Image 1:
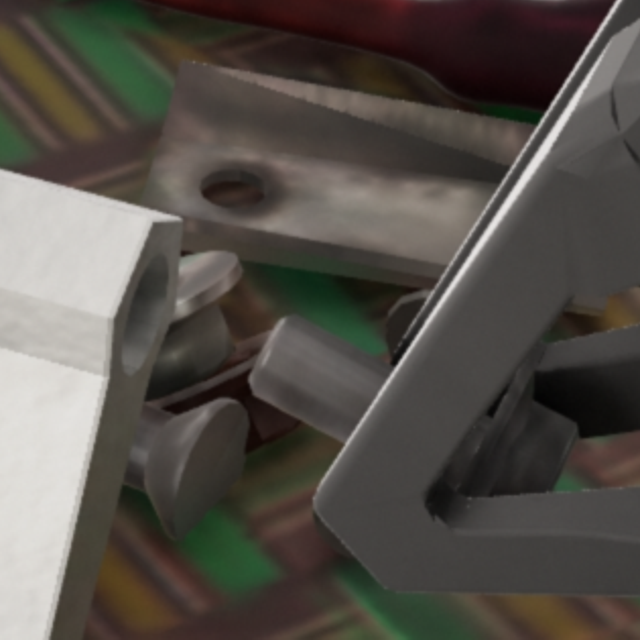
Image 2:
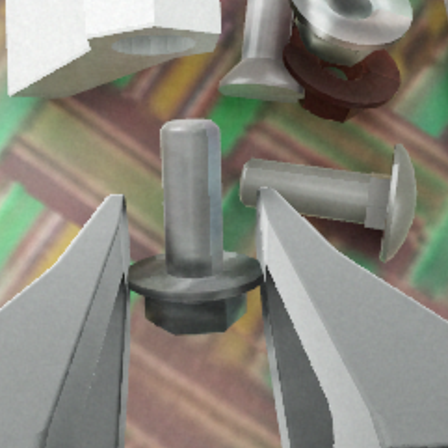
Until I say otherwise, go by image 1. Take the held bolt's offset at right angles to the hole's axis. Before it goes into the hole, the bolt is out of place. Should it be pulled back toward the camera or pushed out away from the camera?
Pulled back
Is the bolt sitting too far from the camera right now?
Yes
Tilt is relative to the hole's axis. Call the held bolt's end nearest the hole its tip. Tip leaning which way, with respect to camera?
Toward the camera.
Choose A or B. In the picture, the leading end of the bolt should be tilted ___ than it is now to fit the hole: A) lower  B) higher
A
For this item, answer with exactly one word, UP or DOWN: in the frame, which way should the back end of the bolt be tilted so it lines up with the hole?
UP
